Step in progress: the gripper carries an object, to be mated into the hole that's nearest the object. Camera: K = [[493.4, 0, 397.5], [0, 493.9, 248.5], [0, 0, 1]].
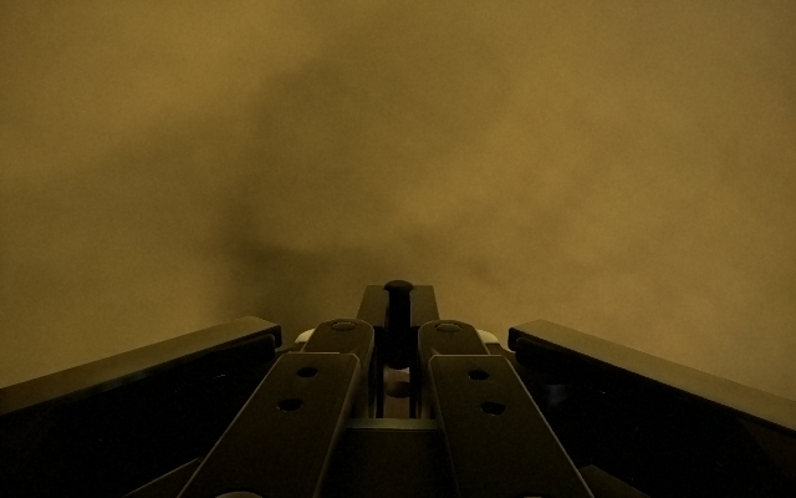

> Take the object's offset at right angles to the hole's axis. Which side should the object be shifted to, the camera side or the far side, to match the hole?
The far side, 3.4 mm.
